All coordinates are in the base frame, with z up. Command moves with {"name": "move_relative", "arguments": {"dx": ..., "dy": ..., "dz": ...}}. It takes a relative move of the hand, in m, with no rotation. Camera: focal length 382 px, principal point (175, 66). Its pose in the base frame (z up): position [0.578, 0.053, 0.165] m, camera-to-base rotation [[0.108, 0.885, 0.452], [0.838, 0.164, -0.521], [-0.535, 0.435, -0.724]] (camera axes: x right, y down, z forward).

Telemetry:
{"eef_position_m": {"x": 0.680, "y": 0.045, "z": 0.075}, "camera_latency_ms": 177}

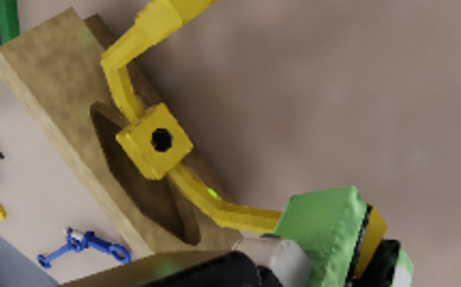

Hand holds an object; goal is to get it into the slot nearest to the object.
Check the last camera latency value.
177 ms
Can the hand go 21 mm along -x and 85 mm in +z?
{"name": "move_relative", "arguments": {"dx": -0.021, "dy": 0.000, "dz": 0.085}}
